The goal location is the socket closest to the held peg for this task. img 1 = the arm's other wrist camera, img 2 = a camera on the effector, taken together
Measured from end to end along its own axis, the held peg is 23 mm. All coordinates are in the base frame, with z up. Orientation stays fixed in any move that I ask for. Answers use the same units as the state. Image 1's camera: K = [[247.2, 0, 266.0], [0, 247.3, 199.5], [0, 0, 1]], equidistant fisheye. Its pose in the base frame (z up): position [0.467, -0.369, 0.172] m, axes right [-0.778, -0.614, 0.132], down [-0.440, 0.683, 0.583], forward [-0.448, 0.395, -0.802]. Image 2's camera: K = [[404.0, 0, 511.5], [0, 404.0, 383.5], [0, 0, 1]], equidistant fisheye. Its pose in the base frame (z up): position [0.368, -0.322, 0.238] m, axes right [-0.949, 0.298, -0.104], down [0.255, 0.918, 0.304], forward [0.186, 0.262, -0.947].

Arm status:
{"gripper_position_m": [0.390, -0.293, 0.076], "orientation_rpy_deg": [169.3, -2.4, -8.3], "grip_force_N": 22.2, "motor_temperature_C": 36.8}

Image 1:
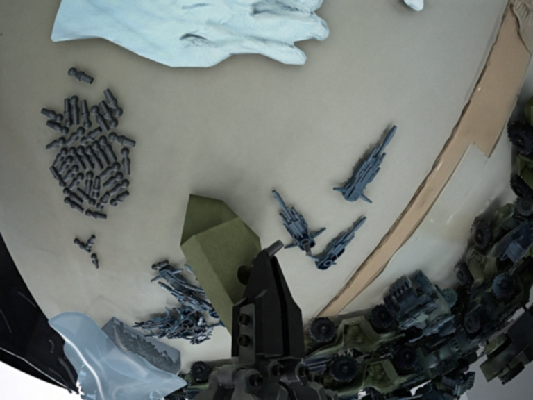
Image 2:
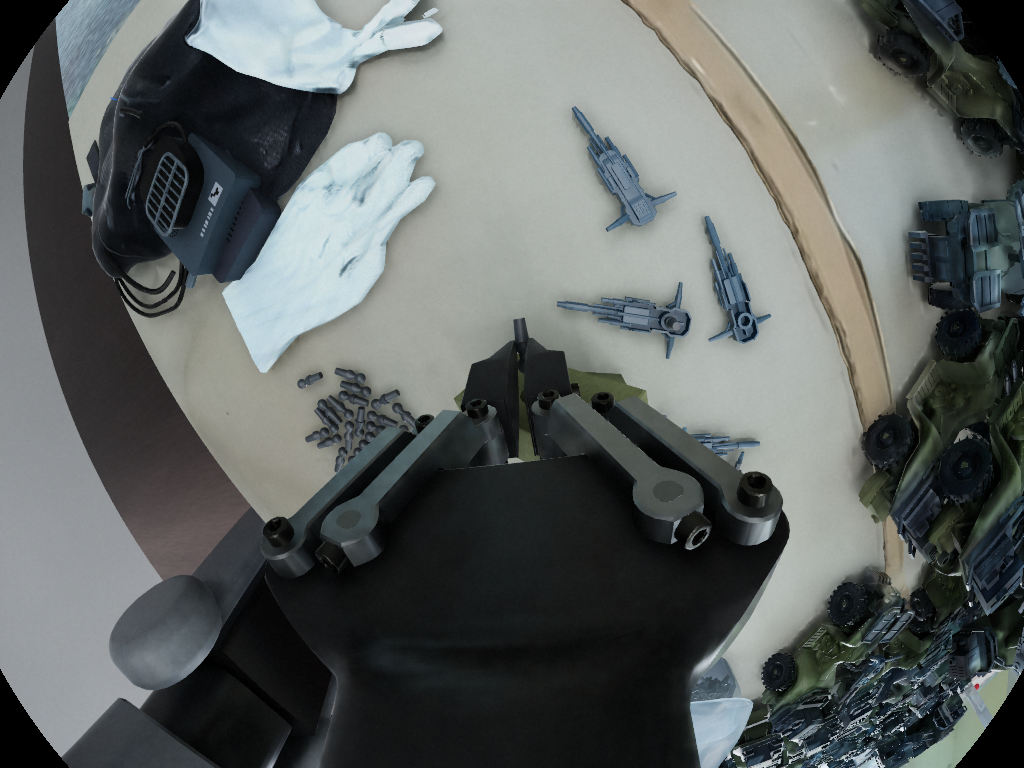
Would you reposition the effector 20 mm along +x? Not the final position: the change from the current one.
[0.020, 0.000, 0.000]
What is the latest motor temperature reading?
36.8 C
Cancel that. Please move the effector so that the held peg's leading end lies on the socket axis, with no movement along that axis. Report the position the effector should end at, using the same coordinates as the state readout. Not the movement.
[0.389, -0.292, 0.080]
